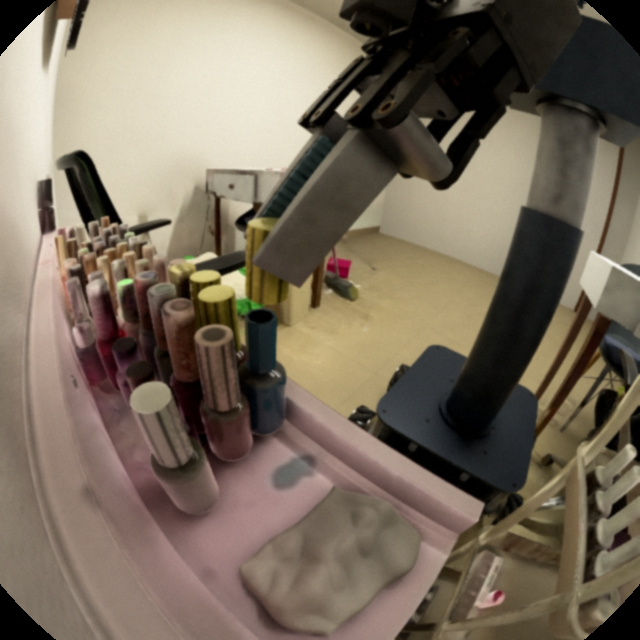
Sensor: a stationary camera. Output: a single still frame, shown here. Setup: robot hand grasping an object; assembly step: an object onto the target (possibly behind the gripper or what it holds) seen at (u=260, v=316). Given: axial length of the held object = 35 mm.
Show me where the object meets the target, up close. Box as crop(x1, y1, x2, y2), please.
crop(180, 180, 340, 340)
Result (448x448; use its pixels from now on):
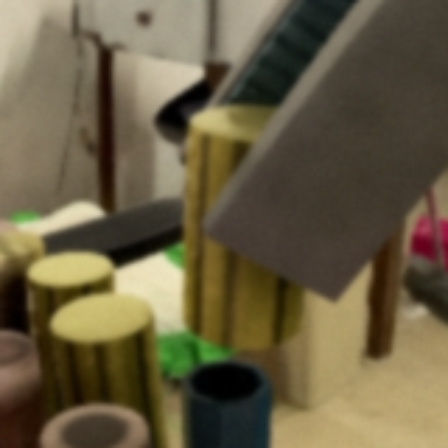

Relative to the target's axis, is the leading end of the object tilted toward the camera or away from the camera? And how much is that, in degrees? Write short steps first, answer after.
If it were straight, the object would be seen about 64° from end-on
It's seen about 60° from end-on
Its tail end leans 64 - 60 = 4° toward the camera, so its leading end points away from the camera
So: 4° away

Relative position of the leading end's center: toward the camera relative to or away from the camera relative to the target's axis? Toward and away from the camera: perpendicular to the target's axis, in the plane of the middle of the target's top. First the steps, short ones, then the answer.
Leading end at (243,318), target at (226,381)
Gap along the axis ≈ 11.4 mm
Pushed straight on, it lands at (242,375)
Its miss has a component of 5.5 px away from the camera
Scale that way ≈ 2.86 px/mm
Offset = 5.5 / 2.86 = 1.9 mm
So: Away
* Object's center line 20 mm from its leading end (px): (249,210)
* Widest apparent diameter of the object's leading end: 121 px
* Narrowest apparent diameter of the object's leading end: 61 px
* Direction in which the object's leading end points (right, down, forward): [-0.14, 0.82, 0.56]
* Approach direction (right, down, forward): [-0.11, 0.85, 0.51]
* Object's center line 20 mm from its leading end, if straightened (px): (247,207)
